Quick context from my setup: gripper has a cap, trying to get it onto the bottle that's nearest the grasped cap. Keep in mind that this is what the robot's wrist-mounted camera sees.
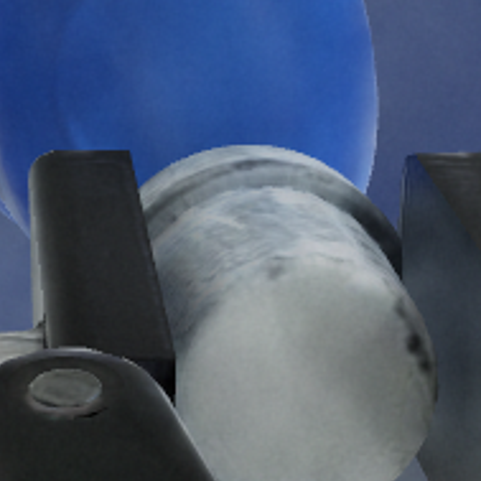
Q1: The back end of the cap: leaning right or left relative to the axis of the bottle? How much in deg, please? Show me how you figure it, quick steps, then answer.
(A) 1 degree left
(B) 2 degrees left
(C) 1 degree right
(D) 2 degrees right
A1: Leading end at [243, 298]
20 mm back along its center line: [293, 371]
If it were straight, that would be at [302, 384]
The difference has a component of 8.7 px left
At about 13.73 px/mm, that's 8.7 / 13.73 = 0.6 mm
Its back end leans asin(0.6 / 20) = 2° that way, so its leading end points right
Answer: B

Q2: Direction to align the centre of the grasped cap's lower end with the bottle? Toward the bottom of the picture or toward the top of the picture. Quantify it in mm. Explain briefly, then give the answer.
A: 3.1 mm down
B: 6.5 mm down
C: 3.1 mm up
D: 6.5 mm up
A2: Leading end at [243, 298], bottle at [215, 136]
Gap along the axis ≈ 28.2 mm
Pushed straight on, it lands at [180, 204]
Its miss has a component of 67.7 px toward the bottom of the picture
Scale that way ≈ 10.43 px/mm
Offset = 67.7 / 10.43 = 6.5 mm
Answer: D

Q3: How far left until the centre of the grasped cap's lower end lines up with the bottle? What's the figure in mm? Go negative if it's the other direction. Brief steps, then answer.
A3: Leading end at [243, 298], bottle at [215, 136]
Gap along the axis ≈ 28.2 mm
Pushed straight on, it lands at [180, 204]
Its miss has a component of 33.6 px left
Scale that way ≈ 10.62 px/mm
Offset = 33.6 / 10.62 = 3.2 mm
Answer: -3.2

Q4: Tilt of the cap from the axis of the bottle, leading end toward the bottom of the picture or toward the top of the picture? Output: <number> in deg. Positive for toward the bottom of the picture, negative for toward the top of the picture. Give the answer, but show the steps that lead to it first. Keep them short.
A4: Leading end at [243, 298]
20 mm back along its center line: [293, 371]
If it were straight, that would be at [302, 384]
The difference has a component of 13.0 px toward the top of the picture
At about 13.3 px/mm, that's 13.0 / 13.3 = 1.0 mm
Its back end leans asin(1.0 / 20) = 3° that way, so its leading end points toward the bottom of the picture
Answer: 3
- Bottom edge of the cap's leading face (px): [241, 450]
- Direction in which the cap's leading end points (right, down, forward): [-0.05, -0.13, 0.99]
